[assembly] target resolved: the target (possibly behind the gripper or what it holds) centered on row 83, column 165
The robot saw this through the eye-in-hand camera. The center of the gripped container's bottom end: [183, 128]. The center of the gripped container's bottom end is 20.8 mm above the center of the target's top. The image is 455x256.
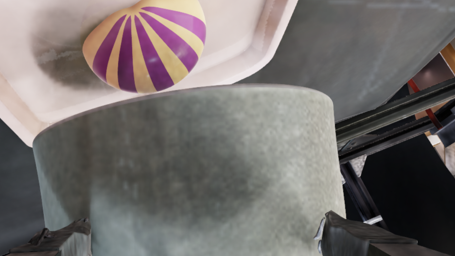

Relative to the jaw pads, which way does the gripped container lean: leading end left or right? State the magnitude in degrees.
Left, 7°
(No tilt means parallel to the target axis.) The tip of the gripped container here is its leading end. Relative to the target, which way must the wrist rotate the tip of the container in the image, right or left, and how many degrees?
Left, 15 degrees
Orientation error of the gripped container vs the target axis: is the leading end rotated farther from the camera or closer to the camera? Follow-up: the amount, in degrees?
Closer, 7°
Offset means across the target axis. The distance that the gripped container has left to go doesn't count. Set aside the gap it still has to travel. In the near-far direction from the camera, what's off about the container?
It's too far from the camera.
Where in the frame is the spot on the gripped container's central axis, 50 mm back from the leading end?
[200, 246]
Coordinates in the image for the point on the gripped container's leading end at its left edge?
[44, 149]
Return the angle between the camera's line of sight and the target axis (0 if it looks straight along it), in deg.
65°
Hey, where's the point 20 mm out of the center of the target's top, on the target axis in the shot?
[183, 123]
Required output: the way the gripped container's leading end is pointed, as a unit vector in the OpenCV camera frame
[-0.13, -0.97, 0.19]
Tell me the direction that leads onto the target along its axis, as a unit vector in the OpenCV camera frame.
[-0.37, -0.87, 0.31]
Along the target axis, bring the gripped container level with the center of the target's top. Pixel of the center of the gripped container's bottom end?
[166, 87]
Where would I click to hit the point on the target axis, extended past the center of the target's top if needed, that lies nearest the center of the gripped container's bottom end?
[183, 124]
